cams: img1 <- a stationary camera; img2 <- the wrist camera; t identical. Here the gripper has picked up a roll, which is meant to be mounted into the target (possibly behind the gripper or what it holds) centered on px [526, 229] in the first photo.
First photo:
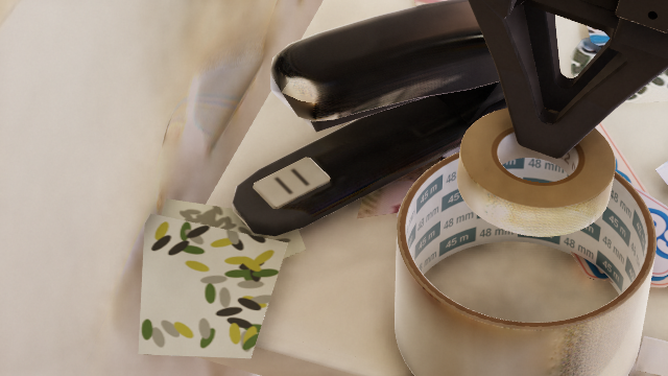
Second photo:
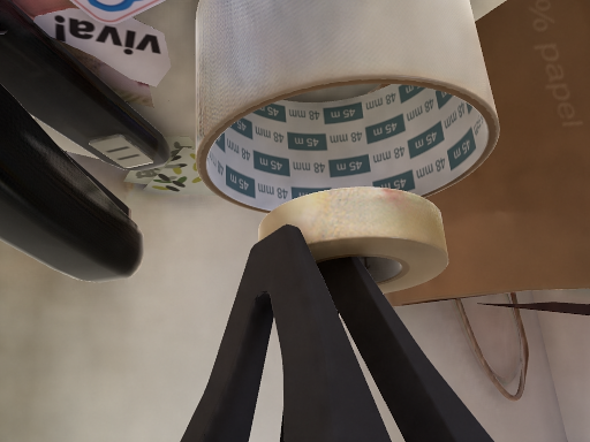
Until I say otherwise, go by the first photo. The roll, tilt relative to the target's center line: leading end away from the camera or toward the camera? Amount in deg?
4° toward
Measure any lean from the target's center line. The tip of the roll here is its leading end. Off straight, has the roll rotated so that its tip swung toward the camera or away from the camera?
Toward the camera
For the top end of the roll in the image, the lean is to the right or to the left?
right
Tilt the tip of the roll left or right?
Right
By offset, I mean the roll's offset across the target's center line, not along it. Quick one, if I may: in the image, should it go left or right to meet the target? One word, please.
left
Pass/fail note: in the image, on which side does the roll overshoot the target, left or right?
Right
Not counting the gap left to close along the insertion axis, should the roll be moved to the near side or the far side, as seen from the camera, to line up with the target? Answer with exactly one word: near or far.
near
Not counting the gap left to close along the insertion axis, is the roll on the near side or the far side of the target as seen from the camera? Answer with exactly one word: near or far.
far
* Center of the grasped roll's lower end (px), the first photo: [533, 184]
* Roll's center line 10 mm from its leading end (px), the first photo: [537, 160]
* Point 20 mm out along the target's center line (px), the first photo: [530, 185]
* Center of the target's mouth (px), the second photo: [344, 166]
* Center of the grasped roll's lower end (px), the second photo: [348, 228]
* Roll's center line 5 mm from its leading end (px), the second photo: [350, 246]
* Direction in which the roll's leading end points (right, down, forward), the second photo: [-0.03, -0.91, 0.41]
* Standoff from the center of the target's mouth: 19 mm
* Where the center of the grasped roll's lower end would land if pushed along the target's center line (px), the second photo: [341, 164]
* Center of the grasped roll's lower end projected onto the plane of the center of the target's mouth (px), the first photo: [529, 226]
